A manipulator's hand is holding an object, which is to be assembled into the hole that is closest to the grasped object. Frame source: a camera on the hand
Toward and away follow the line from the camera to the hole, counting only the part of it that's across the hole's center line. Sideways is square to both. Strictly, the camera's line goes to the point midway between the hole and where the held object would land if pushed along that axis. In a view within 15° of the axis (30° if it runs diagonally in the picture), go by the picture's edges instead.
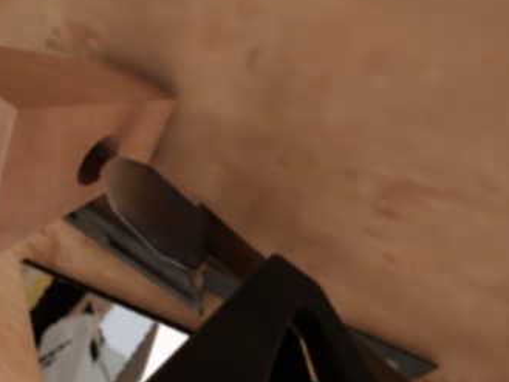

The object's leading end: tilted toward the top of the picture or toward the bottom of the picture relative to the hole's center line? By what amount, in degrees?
Up, 7.9°

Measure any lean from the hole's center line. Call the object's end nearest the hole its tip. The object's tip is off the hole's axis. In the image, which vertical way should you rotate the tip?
Down

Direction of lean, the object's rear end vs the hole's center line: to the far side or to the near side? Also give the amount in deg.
Near side, 1.0°

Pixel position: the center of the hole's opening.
(100, 160)

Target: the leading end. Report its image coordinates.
(110, 166)

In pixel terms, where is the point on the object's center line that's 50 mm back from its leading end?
(231, 278)

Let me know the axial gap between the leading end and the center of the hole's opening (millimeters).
3 mm

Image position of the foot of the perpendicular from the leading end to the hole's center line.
(108, 165)

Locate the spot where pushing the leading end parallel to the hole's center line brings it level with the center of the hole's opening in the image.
(102, 161)
